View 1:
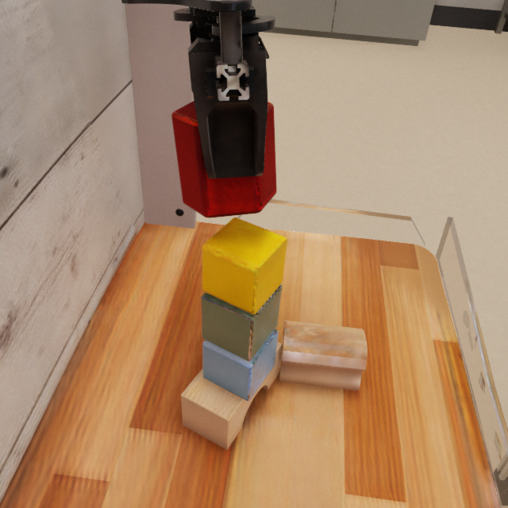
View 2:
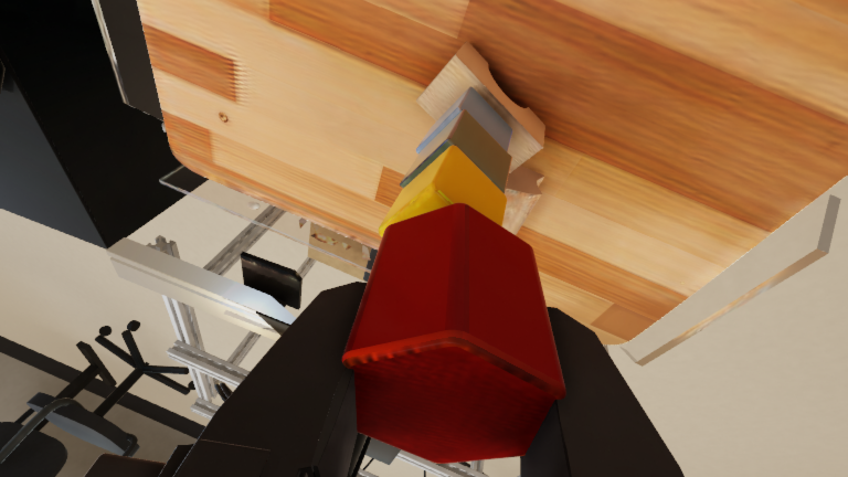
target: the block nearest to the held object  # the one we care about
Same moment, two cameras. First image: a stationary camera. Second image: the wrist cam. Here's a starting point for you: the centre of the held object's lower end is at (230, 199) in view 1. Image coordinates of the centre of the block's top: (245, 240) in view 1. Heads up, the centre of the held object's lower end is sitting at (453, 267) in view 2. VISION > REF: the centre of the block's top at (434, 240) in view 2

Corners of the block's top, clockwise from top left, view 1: (201, 244), (234, 215), (288, 236), (257, 268)
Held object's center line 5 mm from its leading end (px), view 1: (229, 188)
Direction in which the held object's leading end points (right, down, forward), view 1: [0.05, 0.87, 0.49]
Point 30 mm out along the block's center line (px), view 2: (404, 312)
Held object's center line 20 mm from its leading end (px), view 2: (449, 324)
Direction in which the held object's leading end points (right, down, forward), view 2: [0.10, -0.58, 0.81]
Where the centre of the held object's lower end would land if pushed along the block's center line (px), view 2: (464, 230)
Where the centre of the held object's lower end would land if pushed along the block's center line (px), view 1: (229, 228)

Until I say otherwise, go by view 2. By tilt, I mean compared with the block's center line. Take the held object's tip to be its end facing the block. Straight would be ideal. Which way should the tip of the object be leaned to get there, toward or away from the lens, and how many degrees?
Toward the lens, 7°

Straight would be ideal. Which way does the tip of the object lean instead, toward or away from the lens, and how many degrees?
Away from the lens, 7°

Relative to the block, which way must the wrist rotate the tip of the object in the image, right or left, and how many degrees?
Right, 9 degrees

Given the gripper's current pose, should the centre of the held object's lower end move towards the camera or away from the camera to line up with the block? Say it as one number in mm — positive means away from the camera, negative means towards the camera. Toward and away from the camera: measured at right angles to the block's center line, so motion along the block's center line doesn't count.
8.1

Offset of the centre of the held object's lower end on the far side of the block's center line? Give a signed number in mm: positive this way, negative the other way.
-8.1

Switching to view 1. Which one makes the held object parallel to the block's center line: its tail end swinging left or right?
Right

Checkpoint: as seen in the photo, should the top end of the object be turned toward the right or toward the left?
right
